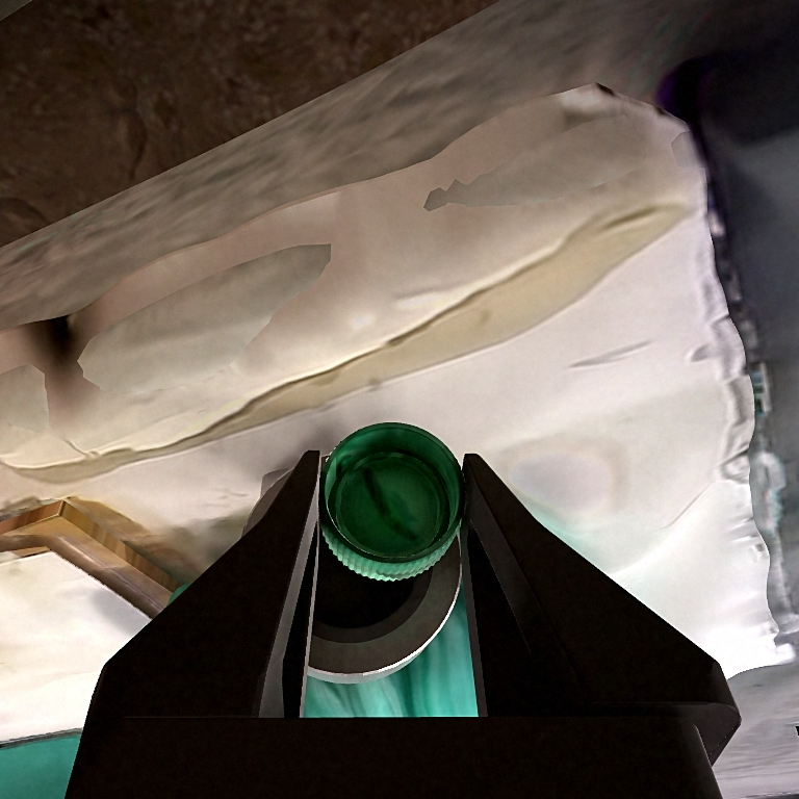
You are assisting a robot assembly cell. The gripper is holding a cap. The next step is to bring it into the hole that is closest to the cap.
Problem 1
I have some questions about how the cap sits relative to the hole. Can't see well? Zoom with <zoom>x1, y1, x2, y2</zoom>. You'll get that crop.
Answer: <zoom>200, 300, 600, 700</zoom>
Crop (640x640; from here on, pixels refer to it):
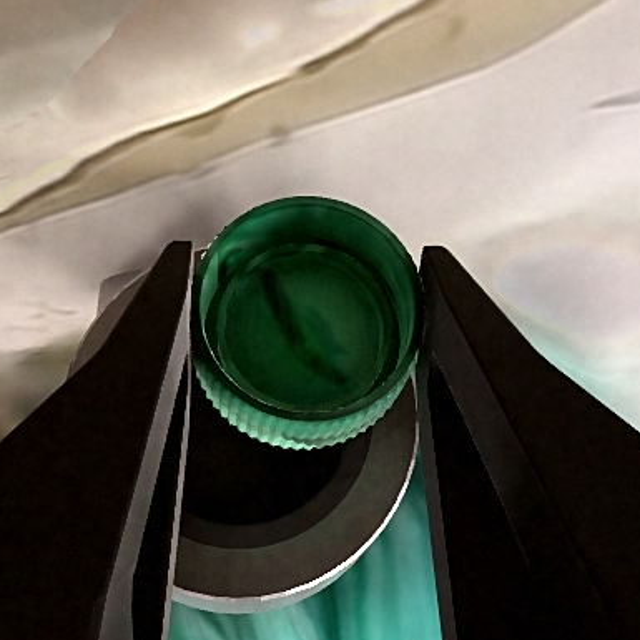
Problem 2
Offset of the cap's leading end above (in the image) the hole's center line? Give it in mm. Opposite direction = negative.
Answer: 7.4
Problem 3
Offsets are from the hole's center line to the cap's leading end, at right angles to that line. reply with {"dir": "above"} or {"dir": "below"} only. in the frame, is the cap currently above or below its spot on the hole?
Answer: {"dir": "above"}
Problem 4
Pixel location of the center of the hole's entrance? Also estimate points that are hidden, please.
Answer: (241,410)
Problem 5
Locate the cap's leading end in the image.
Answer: (301,339)
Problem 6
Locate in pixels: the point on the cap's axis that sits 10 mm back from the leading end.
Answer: (305,319)
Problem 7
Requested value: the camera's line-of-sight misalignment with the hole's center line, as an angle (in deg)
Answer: 12.3
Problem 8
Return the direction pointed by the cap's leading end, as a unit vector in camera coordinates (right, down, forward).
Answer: [-0.07, 0.41, 0.91]
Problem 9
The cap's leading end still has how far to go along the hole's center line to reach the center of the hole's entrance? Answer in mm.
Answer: Hard to tell when looking along the axis: about 0 to 16 mm. A side view would settle it.
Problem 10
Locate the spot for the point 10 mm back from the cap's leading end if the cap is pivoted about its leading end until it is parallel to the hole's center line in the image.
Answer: (305,319)
